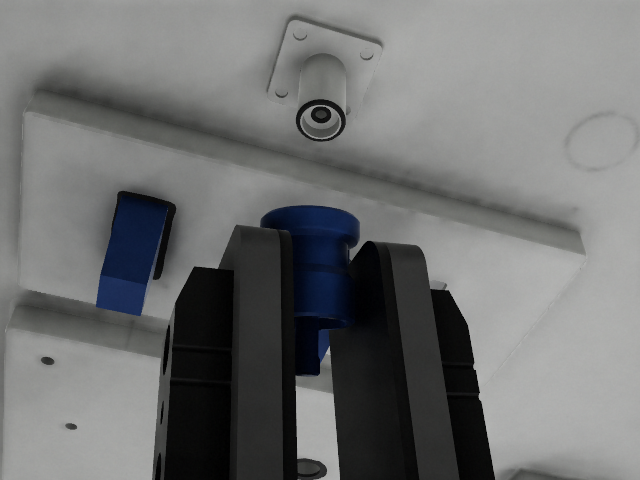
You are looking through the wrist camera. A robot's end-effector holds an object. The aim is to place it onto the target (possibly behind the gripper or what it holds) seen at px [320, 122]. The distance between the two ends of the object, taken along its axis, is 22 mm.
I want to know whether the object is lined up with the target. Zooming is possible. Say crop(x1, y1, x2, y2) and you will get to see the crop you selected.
crop(130, 20, 510, 400)
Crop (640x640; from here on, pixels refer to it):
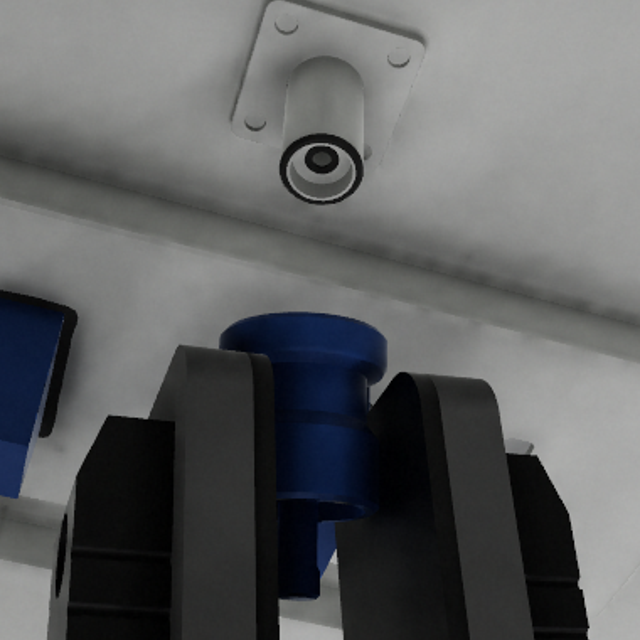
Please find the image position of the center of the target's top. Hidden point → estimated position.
(321, 172)
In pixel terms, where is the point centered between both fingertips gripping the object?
(309, 490)
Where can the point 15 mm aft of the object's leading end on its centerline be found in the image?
(298, 511)
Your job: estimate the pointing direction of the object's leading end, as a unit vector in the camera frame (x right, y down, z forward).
[0.02, -0.96, 0.27]
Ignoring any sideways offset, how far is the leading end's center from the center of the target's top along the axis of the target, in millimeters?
24.2 mm
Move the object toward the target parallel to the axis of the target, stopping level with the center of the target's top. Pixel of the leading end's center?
(312, 174)
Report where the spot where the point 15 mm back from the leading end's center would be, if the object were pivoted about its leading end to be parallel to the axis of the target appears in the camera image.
(296, 468)
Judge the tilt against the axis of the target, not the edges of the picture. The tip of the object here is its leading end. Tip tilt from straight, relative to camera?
31° toward the camera.
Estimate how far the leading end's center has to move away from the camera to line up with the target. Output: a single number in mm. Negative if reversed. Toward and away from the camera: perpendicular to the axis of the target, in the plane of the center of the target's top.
-0.2
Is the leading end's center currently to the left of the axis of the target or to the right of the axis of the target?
left
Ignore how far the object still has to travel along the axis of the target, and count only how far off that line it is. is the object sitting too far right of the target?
no
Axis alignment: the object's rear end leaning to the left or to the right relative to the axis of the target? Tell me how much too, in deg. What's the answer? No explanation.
1° right
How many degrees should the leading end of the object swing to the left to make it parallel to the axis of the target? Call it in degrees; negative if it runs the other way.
-1
